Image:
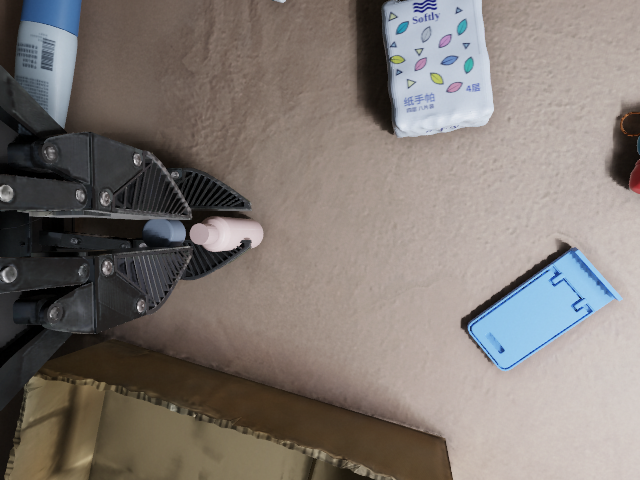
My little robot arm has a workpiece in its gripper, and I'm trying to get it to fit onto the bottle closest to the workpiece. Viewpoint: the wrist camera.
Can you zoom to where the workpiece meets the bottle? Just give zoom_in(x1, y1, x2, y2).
zoom_in(120, 190, 230, 300)
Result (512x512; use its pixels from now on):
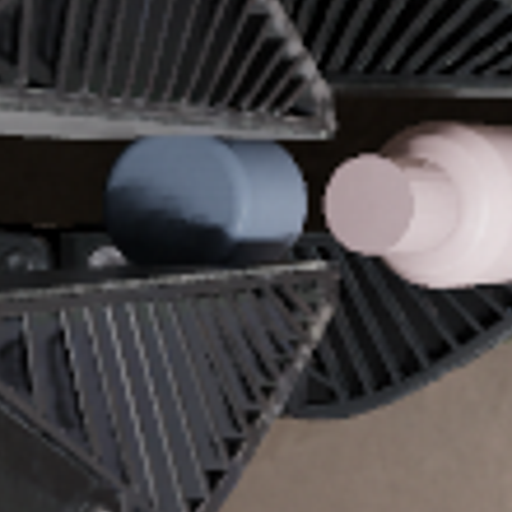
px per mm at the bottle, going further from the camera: 7.8
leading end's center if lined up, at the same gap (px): (261, 204)
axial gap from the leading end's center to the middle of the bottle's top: 21.7 mm
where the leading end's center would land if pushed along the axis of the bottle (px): (349, 202)
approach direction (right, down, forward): [0.23, -0.01, 0.97]
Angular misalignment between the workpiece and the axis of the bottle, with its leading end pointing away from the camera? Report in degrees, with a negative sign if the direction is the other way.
9
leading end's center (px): (240, 201)
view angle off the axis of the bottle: 30 degrees
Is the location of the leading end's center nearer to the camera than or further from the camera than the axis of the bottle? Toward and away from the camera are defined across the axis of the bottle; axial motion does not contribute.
further
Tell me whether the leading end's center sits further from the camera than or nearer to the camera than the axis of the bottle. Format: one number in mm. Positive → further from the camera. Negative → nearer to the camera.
2.5
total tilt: 9 degrees
